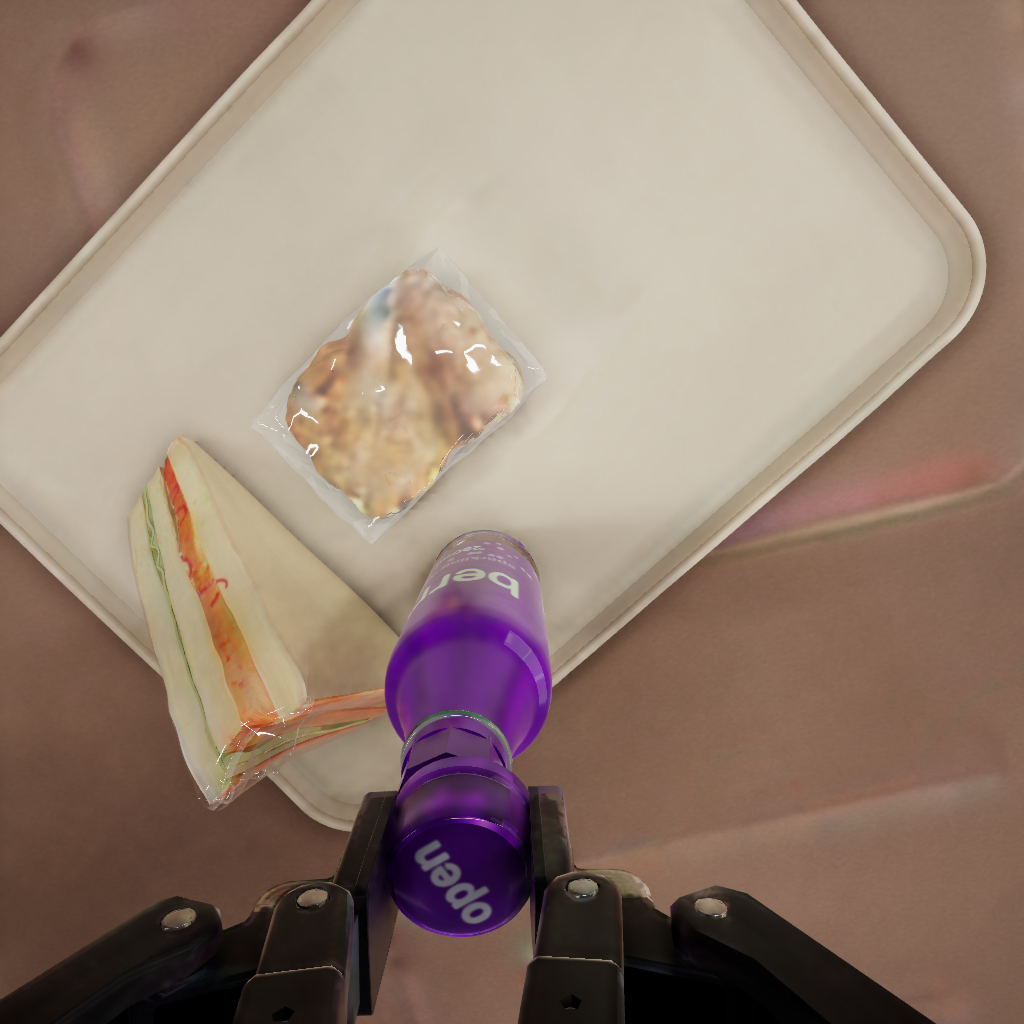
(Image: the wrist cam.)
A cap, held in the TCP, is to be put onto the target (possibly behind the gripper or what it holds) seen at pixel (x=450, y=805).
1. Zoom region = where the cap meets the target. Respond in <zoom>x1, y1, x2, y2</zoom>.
<zoom>330, 650, 610, 930</zoom>
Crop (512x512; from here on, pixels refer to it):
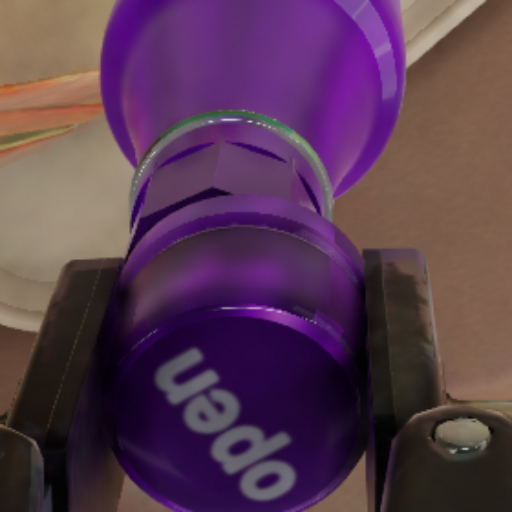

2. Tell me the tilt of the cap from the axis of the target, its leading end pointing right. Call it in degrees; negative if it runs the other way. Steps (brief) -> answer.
Leading end at (246,308)
10 mm back along its center line: (241,369)
If it were straight, that would be at (239,361)
The difference has a component of 2.5 px right
At about 9.46 px/mm, that's 2.5 / 9.46 = 0.3 mm
Its tail end leans asin(0.3 / 10) = 2° that way, so its leading end points left
=> -2

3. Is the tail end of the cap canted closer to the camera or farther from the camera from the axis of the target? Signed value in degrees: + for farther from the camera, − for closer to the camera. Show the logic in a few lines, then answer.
If it were straight, the cap would be seen about 32° from end-on
It's seen about 37° from end-on
Its tail end leans 37 - 32 = 5° farther from the camera, so its leading end points closer to the camera
=> +5

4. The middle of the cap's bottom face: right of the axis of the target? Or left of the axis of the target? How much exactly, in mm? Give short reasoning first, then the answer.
Leading end at (246,308), target at (219,284)
Gap along the axis ≈ 4.0 mm
Pushed straight on, it lands at (248,288)
Its miss has a component of 29.4 px right
Scale that way ≈ 8.66 px/mm
Offset = 29.4 / 8.66 = 3.4 mm
=> right, 3.4 mm
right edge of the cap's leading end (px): (374,322)
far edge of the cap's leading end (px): (230,415)
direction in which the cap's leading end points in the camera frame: [-0.01, -0.26, 0.96]
